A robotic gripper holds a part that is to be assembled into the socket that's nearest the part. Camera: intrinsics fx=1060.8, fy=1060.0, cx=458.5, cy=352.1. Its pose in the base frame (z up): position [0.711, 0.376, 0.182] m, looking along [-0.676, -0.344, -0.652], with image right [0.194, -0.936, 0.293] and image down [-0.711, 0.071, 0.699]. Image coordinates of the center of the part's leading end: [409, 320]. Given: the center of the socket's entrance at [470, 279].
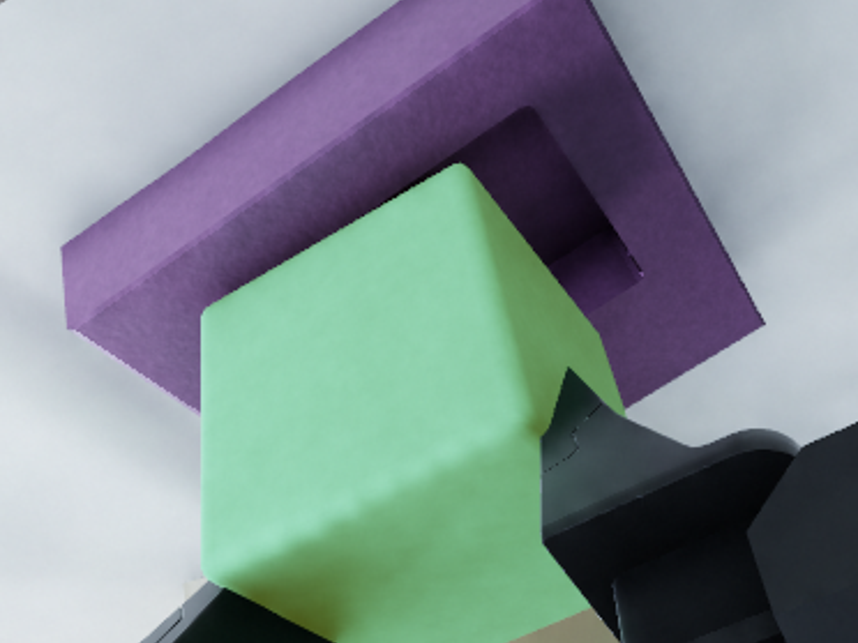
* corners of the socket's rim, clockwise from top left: [267, 280], [529, 101], [646, 277], [425, 416]
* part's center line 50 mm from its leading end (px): [446, 527]
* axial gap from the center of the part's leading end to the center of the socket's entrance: 7.7 mm
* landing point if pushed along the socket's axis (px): [400, 295]
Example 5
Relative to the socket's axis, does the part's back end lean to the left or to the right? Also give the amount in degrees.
left, 8°
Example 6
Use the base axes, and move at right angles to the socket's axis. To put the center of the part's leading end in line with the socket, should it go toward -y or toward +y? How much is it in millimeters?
-y, 15.0 mm
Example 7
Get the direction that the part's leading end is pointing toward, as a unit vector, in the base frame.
[0.05, -0.13, -0.99]
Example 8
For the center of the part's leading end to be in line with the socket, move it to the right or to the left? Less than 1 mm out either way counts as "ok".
right
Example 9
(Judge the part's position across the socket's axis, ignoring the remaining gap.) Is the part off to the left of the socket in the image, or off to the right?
It's off to the left.
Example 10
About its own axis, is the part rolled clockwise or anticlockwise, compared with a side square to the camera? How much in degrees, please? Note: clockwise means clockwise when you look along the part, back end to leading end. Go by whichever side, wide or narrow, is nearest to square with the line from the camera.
anticlockwise, 26°
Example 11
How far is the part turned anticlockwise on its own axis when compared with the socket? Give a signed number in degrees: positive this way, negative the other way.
+1
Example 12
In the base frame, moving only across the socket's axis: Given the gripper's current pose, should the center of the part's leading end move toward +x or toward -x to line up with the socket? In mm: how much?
+x, 3.7 mm
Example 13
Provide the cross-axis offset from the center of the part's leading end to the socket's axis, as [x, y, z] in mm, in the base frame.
[3.7, -15.0, 0.0]
